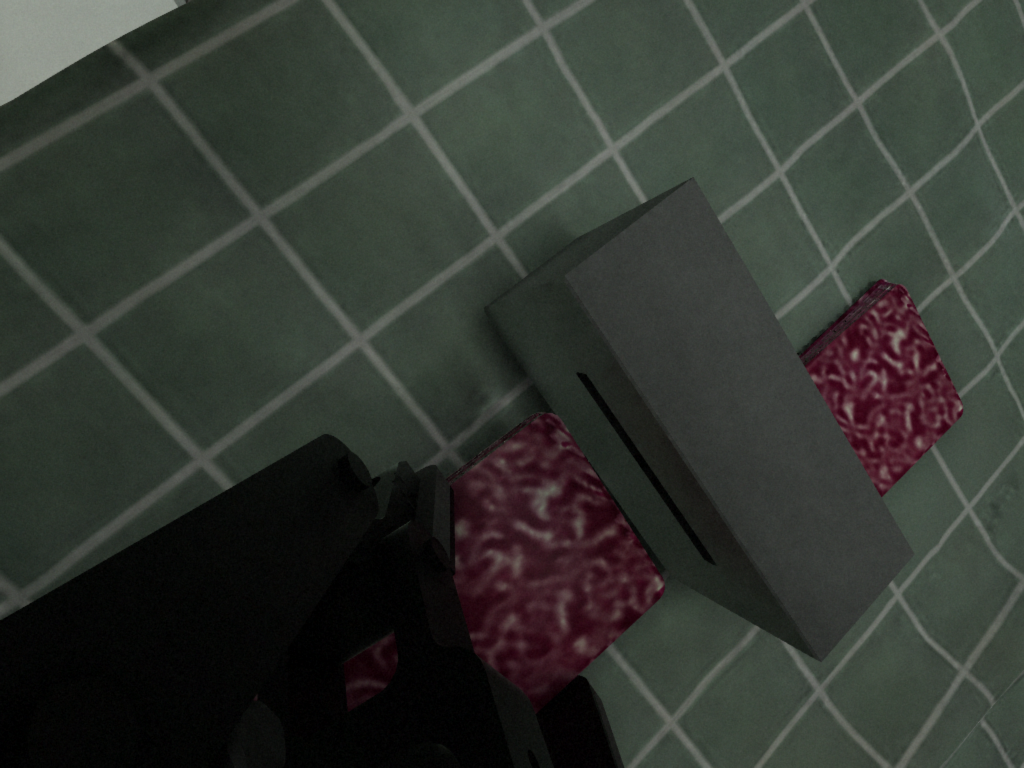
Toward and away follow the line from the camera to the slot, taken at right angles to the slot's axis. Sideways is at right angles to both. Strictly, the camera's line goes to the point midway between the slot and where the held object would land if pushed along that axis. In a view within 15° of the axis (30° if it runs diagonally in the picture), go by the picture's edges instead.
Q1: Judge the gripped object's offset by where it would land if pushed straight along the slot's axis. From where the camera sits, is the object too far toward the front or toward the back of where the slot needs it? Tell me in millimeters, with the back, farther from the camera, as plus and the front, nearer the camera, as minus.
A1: +5.2 mm
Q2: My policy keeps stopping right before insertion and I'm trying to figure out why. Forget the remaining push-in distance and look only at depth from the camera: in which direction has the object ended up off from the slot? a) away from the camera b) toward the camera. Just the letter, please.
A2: a
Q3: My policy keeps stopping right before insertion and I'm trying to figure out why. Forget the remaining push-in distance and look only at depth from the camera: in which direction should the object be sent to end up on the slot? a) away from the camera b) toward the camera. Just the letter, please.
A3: b
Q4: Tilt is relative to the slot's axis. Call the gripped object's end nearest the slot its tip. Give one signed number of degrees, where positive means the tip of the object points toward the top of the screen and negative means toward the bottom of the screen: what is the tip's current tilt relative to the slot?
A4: -3
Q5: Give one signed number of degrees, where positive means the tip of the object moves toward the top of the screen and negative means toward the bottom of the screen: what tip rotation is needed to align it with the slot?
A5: 3
